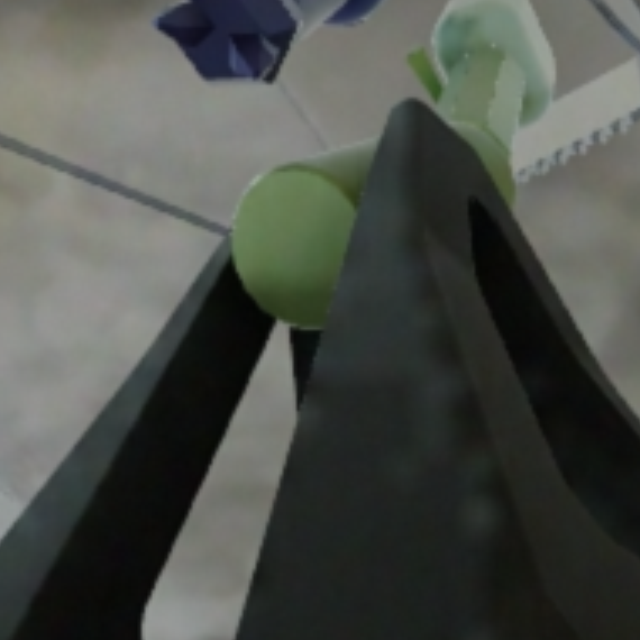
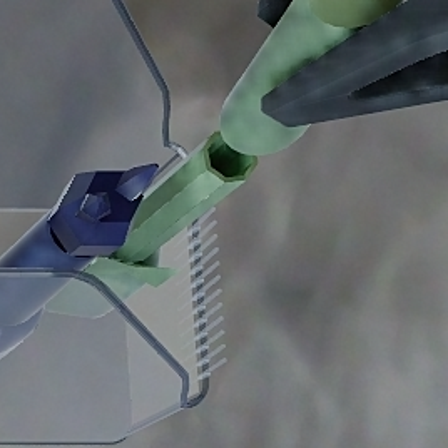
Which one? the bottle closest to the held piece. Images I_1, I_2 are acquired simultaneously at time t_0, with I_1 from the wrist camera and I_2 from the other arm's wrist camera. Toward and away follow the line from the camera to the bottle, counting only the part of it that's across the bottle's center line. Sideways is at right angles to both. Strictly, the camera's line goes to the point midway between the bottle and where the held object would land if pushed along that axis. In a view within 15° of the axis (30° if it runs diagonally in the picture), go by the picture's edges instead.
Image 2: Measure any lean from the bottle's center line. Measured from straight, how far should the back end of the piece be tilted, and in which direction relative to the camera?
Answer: 17.9°, away from the camera
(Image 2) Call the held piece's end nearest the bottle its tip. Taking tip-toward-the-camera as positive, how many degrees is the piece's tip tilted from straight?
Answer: -17.9 degrees
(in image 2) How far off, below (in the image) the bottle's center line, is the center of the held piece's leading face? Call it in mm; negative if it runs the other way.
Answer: -2
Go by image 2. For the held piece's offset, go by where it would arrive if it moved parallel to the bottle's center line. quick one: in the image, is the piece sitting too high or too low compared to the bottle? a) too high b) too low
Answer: a
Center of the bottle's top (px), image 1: [464, 163]
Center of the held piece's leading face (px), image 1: [450, 186]
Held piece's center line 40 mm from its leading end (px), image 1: [327, 236]
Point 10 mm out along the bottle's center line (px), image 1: [457, 188]
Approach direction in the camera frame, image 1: [0.26, -0.33, 0.91]
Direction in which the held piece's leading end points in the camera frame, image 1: [0.48, -0.06, 0.87]
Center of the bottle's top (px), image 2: [230, 155]
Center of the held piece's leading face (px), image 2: [264, 116]
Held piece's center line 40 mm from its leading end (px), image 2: [340, 9]
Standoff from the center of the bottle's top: 15 mm
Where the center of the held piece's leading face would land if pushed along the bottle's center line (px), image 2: [222, 152]
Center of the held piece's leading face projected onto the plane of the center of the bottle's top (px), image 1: [461, 150]
